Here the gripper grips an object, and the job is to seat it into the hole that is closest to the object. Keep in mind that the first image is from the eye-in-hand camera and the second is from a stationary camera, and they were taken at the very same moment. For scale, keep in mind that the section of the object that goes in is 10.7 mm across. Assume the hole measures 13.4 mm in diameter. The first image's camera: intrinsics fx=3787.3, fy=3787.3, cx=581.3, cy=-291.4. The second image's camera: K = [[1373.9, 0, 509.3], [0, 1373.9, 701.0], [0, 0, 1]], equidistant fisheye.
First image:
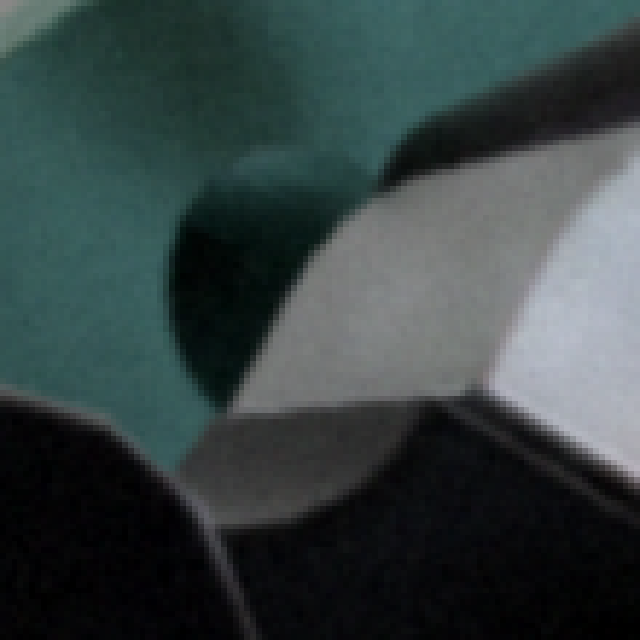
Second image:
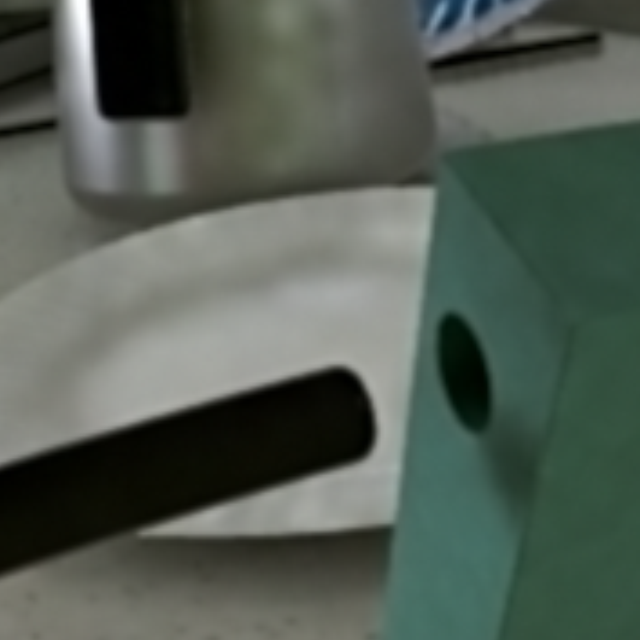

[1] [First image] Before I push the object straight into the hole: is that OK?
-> Not yet. Move the object 2.3 mm toward the viewer. Then slide it straight in.
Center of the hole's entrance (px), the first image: [303, 296]
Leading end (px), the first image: [466, 237]
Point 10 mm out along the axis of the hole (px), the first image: [409, 258]
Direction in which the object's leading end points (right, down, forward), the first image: [-0.49, 0.30, 0.82]
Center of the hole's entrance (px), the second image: [463, 373]
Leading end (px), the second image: [362, 409]
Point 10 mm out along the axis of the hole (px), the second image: [376, 395]
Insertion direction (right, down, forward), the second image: [0.88, -0.31, 0.35]
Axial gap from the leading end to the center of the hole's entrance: 11.1 mm
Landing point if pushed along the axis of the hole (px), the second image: [458, 384]
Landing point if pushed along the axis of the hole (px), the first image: [346, 279]
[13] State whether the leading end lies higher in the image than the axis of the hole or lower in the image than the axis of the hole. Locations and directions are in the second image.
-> Lower
